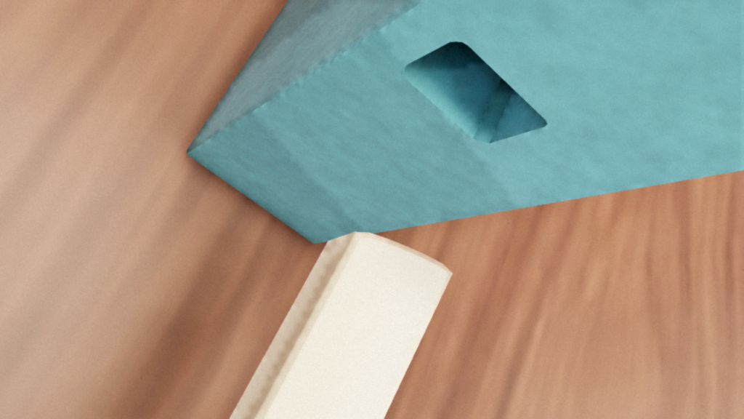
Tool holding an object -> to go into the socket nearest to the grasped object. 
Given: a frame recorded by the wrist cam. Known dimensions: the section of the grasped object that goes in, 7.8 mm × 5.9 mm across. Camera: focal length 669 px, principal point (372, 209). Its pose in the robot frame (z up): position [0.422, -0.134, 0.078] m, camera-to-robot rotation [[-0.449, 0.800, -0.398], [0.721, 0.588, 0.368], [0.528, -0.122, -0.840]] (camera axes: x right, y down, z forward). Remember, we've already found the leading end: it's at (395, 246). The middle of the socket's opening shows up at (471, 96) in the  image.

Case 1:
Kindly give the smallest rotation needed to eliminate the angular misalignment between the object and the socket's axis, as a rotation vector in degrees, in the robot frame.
[0, -1, 0]

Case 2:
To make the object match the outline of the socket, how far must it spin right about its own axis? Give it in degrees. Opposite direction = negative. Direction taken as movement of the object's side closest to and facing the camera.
7.1

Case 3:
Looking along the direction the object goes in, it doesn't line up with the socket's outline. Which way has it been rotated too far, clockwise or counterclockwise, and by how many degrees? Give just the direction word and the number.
counterclockwise 7.1

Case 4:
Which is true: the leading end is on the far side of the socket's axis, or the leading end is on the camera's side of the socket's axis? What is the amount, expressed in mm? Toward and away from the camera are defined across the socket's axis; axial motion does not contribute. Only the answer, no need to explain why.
6 mm to the far side

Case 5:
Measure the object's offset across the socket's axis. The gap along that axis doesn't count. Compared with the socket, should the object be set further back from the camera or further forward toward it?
Further forward

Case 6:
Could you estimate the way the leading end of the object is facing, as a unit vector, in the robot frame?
[-1.00, -0.04, 0.01]

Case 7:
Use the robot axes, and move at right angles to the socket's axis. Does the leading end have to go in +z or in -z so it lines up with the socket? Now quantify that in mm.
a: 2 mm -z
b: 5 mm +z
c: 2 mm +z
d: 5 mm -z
b

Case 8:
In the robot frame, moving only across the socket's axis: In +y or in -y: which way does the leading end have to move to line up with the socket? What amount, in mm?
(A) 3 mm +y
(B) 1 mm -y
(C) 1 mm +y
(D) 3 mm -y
D
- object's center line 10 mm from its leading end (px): (331, 376)
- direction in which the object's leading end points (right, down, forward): [0.43, -0.82, 0.37]

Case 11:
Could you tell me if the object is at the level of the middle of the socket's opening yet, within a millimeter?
no
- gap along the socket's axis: 10 mm
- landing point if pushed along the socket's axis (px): (448, 137)
